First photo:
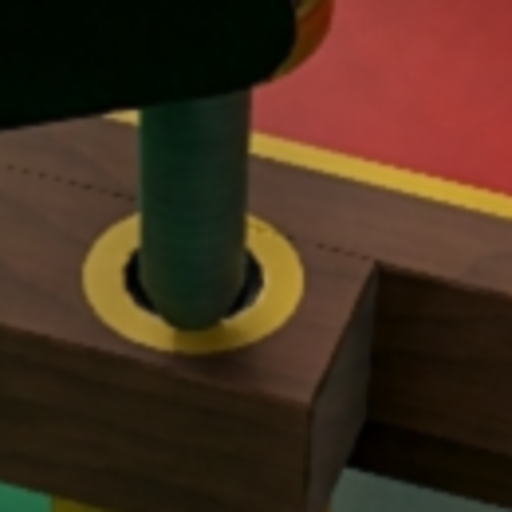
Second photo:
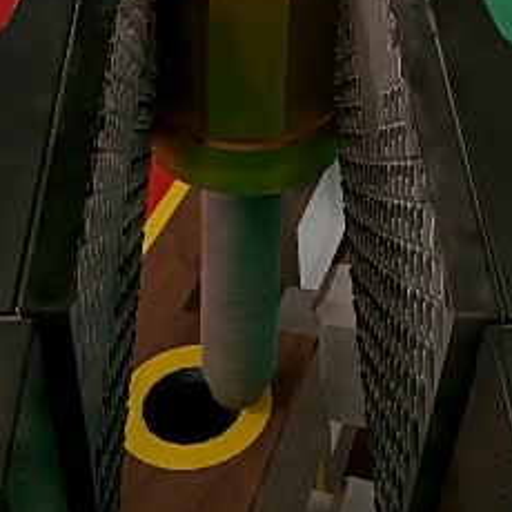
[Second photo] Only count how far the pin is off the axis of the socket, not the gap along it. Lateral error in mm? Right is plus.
3.7 mm

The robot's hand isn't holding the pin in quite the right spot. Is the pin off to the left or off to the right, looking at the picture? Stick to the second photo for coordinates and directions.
It's off to the right.

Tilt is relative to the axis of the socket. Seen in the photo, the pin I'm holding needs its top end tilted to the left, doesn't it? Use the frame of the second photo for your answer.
Yes
